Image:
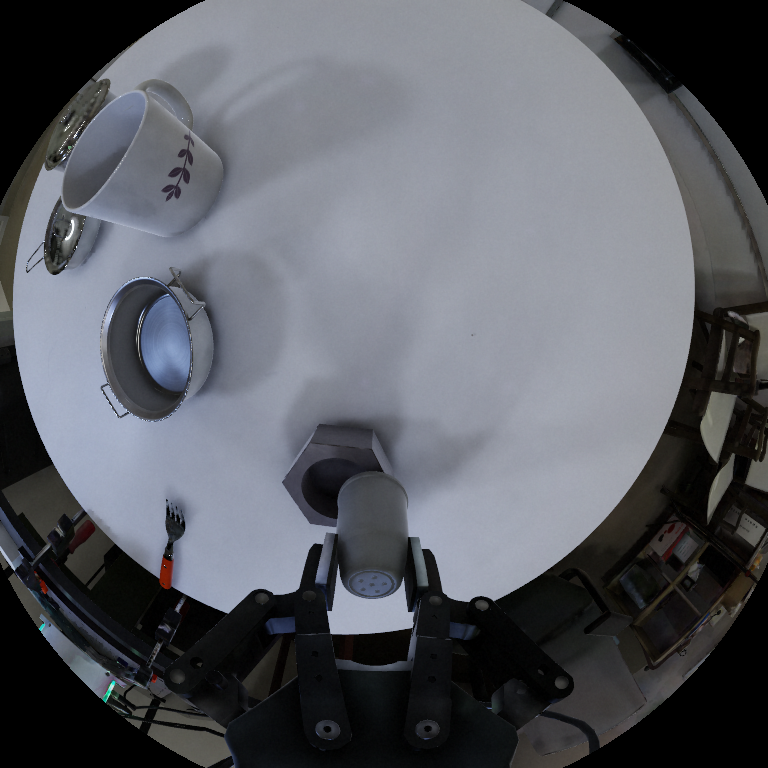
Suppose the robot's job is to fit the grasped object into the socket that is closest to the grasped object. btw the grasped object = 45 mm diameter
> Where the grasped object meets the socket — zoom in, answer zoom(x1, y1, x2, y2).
zoom(220, 340, 490, 610)
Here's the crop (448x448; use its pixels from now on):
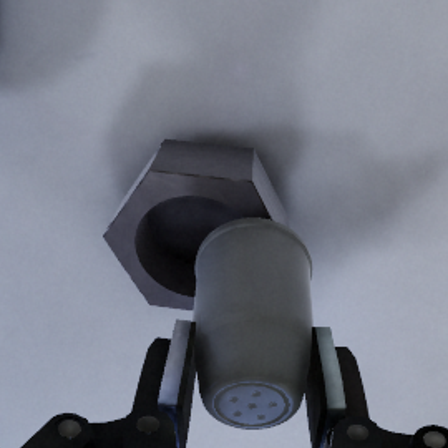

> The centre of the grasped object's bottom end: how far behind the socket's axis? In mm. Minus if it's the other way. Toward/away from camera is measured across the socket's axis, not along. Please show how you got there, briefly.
Leading end at (253, 265), socket at (195, 250)
Gap along the axis ≈ 4.3 mm
Pushed straight in, it lands at (253, 259)
Its miss has a component of 1.7 px away from the viewer
Scale that way ≈ 2.02 px/mm
Offset = 1.7 / 2.02 = 0.8 mm
So: +0.8
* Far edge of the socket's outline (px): (192, 297)
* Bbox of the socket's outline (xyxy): [134, 196, 258, 297]
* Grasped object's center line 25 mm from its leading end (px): (253, 304)
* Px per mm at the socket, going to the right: 2.5
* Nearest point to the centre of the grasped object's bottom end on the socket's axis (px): (194, 256)
